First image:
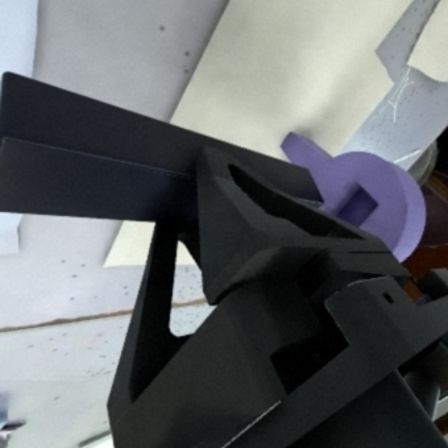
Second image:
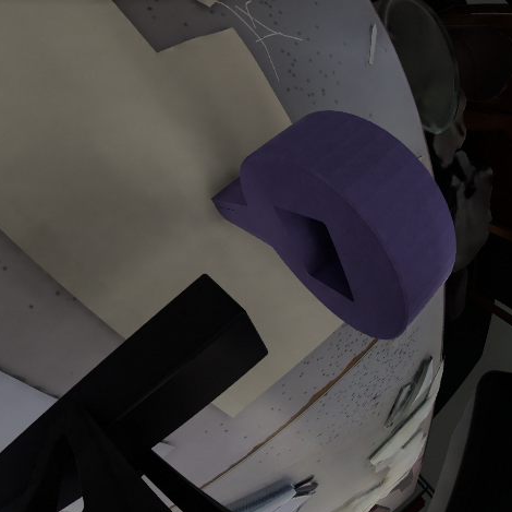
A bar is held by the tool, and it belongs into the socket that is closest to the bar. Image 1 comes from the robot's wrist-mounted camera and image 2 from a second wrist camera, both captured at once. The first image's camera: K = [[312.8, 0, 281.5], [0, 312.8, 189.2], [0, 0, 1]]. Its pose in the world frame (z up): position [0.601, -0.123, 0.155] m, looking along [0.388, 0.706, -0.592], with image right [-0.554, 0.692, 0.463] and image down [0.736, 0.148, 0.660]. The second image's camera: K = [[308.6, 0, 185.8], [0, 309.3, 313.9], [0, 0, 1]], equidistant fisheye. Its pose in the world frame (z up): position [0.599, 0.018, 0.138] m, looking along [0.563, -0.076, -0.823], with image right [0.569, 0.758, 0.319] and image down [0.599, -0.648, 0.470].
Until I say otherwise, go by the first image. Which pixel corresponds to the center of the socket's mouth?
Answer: (347, 210)
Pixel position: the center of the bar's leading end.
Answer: (297, 200)
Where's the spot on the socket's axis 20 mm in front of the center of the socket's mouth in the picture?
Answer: (330, 206)
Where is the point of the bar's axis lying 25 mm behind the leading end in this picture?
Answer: (270, 195)
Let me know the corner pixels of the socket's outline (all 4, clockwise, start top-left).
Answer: (351, 176), (379, 204), (343, 244), (320, 215)
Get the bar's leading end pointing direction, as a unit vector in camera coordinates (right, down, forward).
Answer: [0.65, 0.14, 0.74]
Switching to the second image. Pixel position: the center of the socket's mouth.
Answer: (315, 253)
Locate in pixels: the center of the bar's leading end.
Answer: (239, 313)
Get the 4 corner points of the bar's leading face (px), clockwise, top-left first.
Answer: (204, 270), (246, 310), (270, 353), (234, 315)
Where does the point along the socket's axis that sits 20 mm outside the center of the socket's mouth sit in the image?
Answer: (274, 290)
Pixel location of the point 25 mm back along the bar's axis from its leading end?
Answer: (190, 355)
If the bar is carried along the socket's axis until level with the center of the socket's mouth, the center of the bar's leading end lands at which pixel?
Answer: (301, 259)
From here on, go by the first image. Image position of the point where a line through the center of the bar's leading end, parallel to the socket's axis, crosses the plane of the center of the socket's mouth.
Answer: (328, 206)
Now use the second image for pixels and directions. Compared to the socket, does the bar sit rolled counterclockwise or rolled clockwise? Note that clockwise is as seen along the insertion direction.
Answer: clockwise
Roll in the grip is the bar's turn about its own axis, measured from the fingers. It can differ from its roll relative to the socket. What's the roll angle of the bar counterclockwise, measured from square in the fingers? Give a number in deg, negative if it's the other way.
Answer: -13
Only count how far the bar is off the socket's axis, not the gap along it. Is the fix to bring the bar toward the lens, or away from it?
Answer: Toward the lens, 15.9 mm.
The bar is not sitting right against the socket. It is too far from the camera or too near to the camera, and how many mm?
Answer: Too far from the camera, by 15.9 mm.
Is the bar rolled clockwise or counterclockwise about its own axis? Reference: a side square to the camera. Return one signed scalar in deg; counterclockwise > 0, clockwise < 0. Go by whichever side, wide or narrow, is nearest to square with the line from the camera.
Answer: 36
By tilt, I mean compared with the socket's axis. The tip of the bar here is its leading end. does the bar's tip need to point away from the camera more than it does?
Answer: no
